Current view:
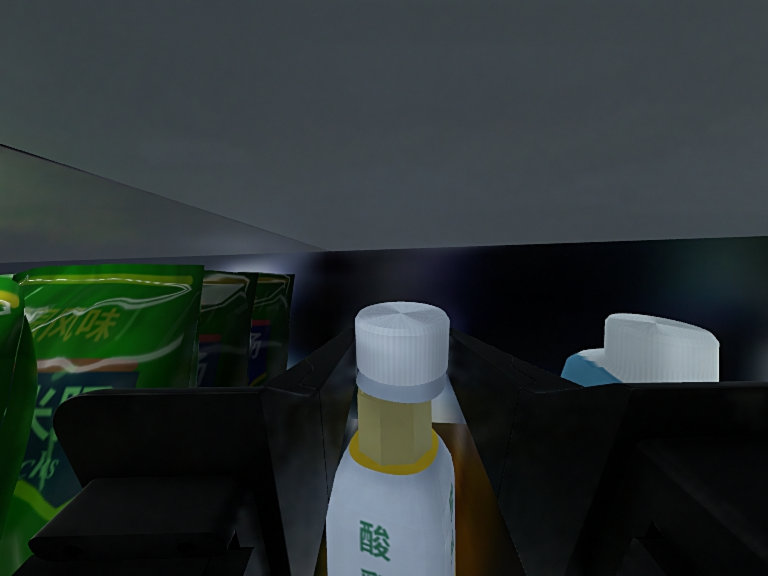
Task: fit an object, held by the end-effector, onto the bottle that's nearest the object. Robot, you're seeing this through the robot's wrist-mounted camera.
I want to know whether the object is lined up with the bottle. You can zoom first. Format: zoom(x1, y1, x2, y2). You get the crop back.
zoom(310, 240, 480, 410)
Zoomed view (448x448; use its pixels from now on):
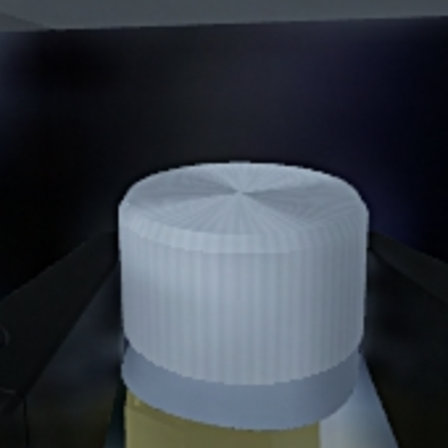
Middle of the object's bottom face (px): (241, 353)
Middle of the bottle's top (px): (220, 385)
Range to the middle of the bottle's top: 11.3 cm
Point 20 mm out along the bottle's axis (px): (217, 260)
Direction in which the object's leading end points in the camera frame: [0.02, 0.98, 0.21]
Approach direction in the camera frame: [0.02, 1.00, 0.04]
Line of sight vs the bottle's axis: 66.5°
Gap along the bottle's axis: 5 mm
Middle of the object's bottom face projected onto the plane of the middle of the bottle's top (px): (242, 385)
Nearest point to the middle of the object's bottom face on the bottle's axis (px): (219, 352)
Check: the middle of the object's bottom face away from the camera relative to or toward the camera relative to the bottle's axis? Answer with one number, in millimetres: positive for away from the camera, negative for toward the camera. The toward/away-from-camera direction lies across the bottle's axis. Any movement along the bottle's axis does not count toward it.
0
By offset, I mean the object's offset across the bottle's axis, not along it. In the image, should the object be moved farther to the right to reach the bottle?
No
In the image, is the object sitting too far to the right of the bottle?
Yes
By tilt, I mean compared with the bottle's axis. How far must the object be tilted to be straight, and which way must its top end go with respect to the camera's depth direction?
9.7 degrees, top end away from the camera
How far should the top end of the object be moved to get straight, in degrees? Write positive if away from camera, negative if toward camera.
+9.7°
